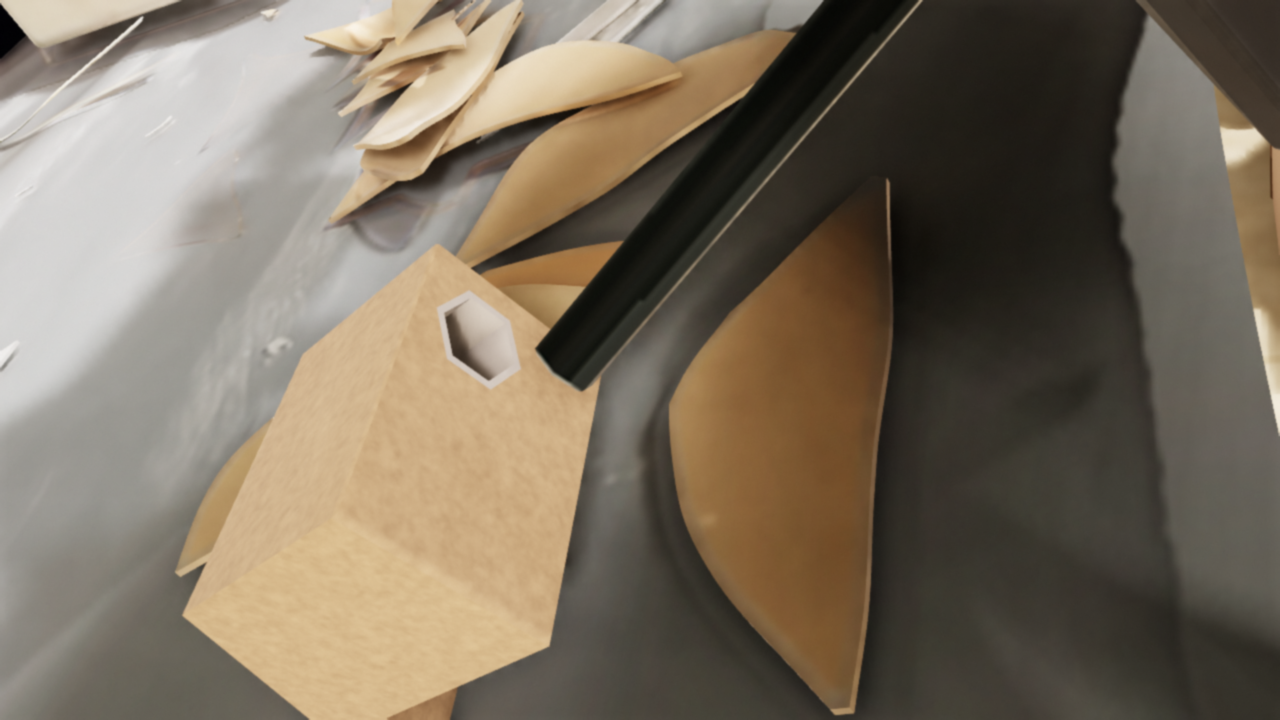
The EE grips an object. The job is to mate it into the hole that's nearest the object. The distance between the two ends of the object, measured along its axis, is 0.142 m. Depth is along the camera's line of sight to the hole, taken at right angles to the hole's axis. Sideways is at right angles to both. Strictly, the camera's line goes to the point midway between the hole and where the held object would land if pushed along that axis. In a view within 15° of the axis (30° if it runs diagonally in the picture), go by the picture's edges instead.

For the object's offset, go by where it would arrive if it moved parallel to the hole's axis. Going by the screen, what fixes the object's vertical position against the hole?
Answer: Bring it higher
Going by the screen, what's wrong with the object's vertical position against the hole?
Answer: It's low
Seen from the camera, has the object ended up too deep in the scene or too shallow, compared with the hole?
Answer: Too shallow
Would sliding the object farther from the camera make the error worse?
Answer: No
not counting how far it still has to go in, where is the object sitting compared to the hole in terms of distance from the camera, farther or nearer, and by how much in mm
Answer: nearer, 4.7 mm
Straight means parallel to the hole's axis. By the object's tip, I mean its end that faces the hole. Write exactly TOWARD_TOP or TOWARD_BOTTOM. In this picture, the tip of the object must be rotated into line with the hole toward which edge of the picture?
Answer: TOWARD_TOP
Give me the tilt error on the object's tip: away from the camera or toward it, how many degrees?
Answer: Toward the camera, 20°
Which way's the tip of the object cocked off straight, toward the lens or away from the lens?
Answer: Toward
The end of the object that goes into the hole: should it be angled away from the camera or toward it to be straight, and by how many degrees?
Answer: Away from the camera, 20°
